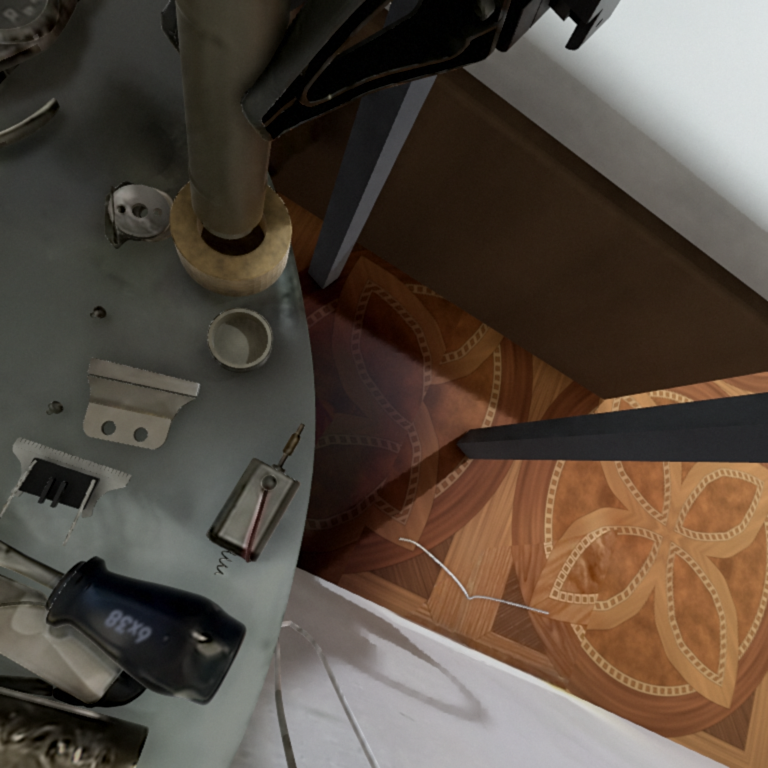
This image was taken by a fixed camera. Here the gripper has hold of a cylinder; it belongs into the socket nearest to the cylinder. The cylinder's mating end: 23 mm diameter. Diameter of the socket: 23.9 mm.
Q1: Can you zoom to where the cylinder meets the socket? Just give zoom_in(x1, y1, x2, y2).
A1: zoom_in(10, 0, 380, 370)
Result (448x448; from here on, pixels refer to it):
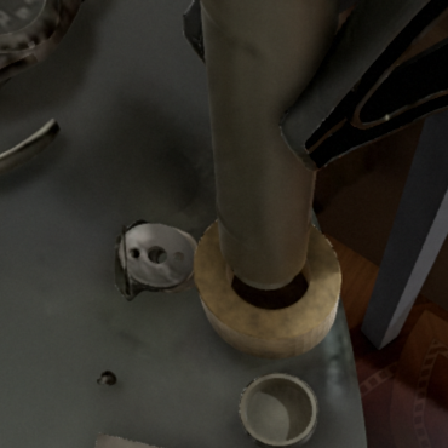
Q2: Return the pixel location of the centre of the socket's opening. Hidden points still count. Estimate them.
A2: (269, 271)
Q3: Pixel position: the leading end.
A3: (263, 261)
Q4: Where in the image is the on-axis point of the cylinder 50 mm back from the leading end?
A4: (267, 119)
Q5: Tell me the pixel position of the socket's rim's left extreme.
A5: (226, 271)
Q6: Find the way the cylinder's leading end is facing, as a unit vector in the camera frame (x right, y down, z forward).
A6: [-0.31, 0.28, 0.91]
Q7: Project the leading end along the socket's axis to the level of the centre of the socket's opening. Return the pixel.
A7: (264, 265)
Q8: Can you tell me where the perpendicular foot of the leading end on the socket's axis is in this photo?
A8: (269, 267)
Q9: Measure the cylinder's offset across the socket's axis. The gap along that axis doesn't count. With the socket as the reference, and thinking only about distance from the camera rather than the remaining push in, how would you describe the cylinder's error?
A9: Further from the camera than the target
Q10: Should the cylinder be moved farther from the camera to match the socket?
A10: No
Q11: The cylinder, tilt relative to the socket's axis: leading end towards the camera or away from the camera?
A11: towards
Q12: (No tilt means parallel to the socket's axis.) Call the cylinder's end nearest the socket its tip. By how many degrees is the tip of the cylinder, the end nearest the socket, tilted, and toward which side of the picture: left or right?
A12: 4° to the left
